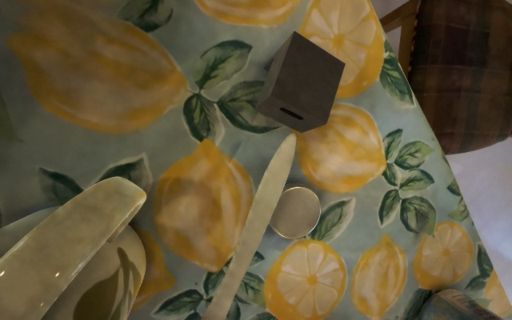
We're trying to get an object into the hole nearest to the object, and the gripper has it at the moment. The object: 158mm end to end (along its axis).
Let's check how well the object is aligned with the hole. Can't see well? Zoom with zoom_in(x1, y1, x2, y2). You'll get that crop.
zoom_in(230, 100, 370, 240)
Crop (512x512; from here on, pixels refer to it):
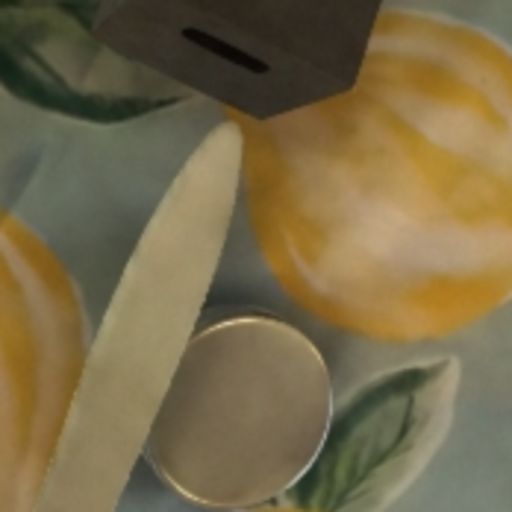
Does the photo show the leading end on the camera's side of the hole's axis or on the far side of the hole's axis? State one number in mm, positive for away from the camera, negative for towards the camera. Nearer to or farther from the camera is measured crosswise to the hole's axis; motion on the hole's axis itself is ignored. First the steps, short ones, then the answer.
Leading end at (233, 121), hole at (225, 51)
Gap along the axis ≈ 7.7 mm
Pushed straight in, it lands at (250, 71)
Its miss has a component of 12.6 px away from the camera
Scale that way ≈ 3.05 px/mm
Offset = 12.6 / 3.05 = 4.1 mm
Answer: 4.1
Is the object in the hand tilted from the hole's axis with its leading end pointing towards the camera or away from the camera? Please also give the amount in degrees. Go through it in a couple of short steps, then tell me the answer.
If it were straight, the object would be seen about 70° from end-on
It's seen about 80° from end-on
Its back end leans 80 - 70 = 10° away from the camera, so its leading end points towards the camera
Answer: 10 deg towards
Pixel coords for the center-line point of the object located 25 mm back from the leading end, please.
(163, 289)
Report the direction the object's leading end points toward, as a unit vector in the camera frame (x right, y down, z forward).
[0.38, -0.92, -0.02]
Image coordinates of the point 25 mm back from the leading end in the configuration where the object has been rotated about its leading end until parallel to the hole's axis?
(175, 293)
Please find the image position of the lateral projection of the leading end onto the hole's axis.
(207, 102)
